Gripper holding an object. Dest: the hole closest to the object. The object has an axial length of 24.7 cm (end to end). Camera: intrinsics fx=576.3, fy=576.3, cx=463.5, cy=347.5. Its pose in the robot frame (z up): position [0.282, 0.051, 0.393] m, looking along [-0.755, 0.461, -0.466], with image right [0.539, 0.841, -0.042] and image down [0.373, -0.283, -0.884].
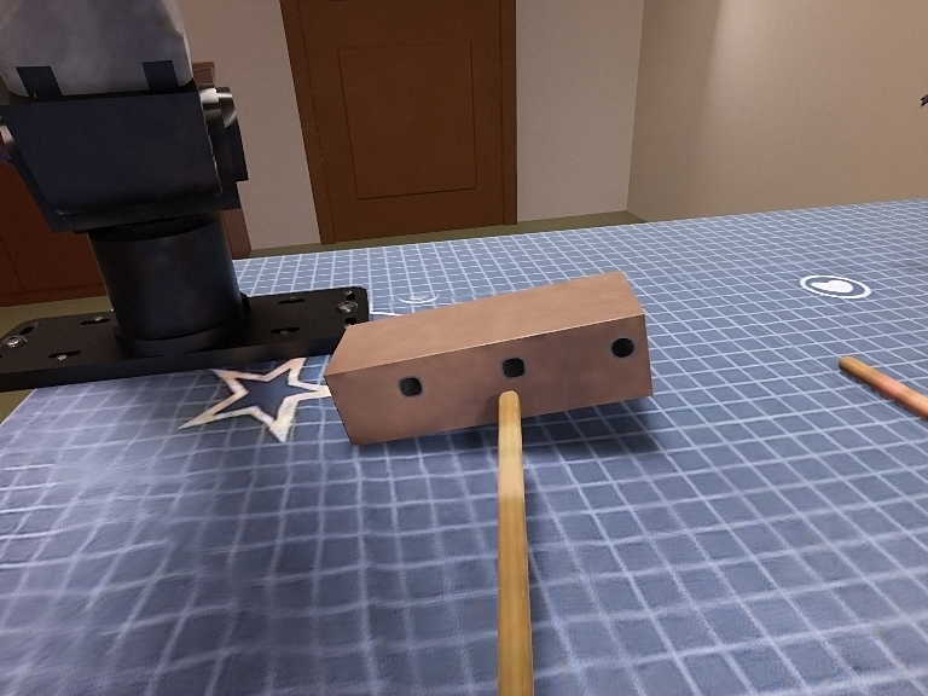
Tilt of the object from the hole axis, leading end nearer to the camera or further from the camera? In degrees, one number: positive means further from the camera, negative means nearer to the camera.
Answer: 1
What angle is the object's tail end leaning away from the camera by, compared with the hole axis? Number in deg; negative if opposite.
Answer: -1
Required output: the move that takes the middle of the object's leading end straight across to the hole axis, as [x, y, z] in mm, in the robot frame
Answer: [1.1, 1.6, 2.7]
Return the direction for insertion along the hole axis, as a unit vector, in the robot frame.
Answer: [-0.81, 0.58, 0.00]
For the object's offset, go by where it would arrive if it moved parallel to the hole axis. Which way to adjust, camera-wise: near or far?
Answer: Near.
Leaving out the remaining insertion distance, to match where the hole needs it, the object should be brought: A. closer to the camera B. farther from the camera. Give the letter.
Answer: A
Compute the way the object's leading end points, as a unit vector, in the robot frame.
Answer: [-0.81, 0.59, -0.02]
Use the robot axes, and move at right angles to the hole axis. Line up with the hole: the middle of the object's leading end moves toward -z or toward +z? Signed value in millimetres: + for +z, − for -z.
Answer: 2.7
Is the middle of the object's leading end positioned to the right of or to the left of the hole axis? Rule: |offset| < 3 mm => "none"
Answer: none
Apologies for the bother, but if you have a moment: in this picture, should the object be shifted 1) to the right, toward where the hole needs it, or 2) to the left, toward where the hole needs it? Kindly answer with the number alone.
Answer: 1
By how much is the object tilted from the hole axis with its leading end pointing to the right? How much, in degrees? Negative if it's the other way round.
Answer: 0
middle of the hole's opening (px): x=513, y=367
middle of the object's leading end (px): x=509, y=397
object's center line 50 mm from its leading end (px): x=511, y=494
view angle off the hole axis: 30 degrees
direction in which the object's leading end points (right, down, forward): [0.06, -0.45, 0.89]
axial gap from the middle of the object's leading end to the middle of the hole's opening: 15.7 mm
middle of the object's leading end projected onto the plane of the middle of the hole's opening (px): x=508, y=374
